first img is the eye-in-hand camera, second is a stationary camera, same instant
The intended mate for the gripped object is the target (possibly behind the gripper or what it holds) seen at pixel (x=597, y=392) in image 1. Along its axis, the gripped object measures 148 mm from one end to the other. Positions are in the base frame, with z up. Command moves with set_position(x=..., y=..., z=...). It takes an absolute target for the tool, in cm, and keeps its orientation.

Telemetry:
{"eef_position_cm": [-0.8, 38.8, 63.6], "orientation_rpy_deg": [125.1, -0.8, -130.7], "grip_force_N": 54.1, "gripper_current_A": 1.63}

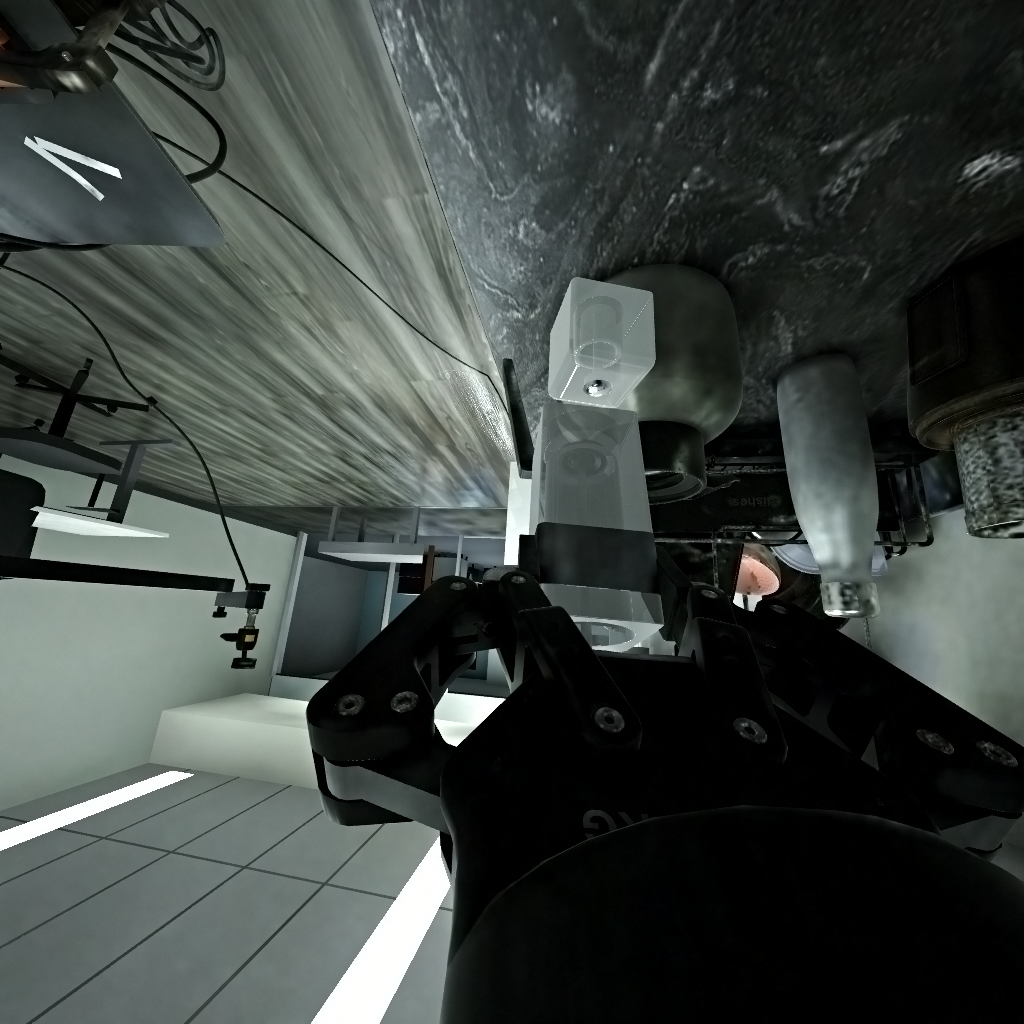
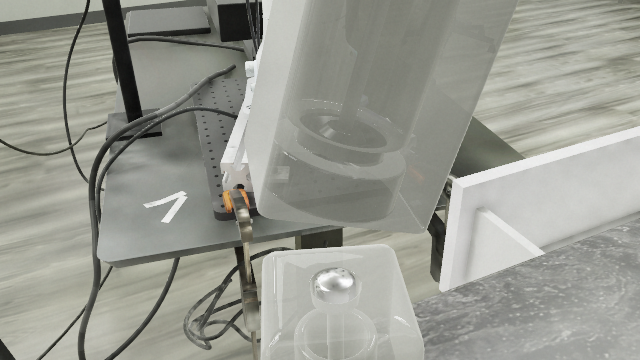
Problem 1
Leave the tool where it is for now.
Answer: set_position(x=-0.8, y=38.8, z=63.6)
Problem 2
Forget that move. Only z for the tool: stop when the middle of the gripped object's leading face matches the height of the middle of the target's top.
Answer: set_position(x=-0.8, y=38.8, z=60.8)
